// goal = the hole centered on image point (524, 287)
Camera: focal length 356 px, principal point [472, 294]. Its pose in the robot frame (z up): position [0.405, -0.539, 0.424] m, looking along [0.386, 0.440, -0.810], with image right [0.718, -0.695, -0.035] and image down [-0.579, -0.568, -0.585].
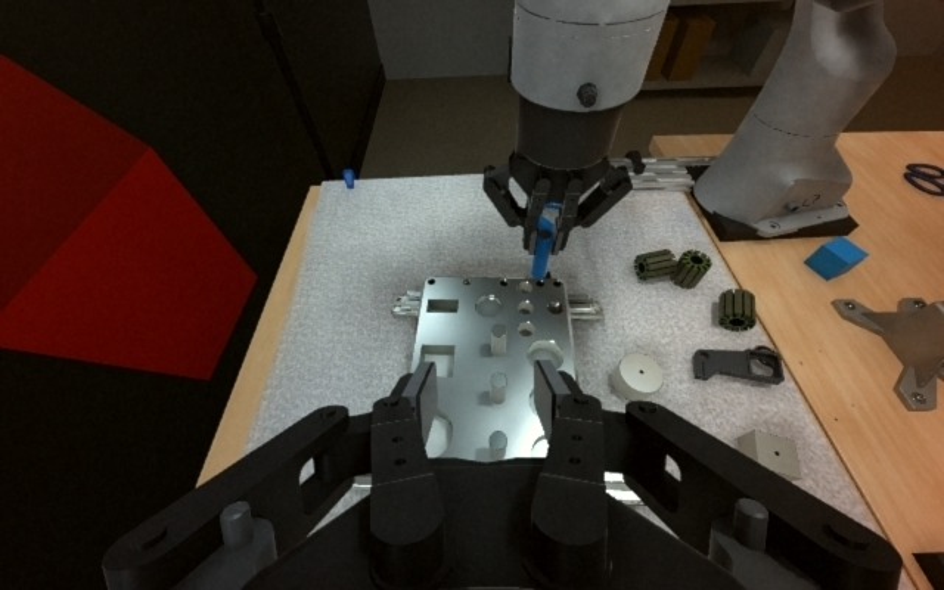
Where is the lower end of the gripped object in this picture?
[538, 273]
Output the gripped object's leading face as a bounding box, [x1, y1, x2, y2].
[530, 267, 545, 279]
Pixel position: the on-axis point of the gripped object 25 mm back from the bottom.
[540, 259]
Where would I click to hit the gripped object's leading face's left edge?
[530, 272]
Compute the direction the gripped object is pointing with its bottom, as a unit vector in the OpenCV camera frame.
[0.04, 0.60, 0.80]
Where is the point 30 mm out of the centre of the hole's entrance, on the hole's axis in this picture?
[526, 272]
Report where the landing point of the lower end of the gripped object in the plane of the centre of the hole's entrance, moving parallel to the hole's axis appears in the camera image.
[535, 286]
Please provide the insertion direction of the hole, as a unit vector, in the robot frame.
[0.00, 0.00, -1.00]
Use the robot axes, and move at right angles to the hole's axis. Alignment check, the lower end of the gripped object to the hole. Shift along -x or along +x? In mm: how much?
11.4 mm -x
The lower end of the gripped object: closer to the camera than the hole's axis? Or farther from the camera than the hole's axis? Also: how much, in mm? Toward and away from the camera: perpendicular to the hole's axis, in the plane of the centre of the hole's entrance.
Can't tell exactly from this view: probably between 3.0 mm closer and 7.0 mm farther. A closer look or another angle would help.
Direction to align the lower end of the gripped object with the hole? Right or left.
Left
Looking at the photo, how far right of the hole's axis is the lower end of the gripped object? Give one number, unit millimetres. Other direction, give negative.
13.5
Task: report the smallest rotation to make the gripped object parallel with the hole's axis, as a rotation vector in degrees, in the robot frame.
[1, -1, 0]
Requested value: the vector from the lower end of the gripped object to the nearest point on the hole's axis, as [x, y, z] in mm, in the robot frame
[-11.4, 8.6, 0.0]
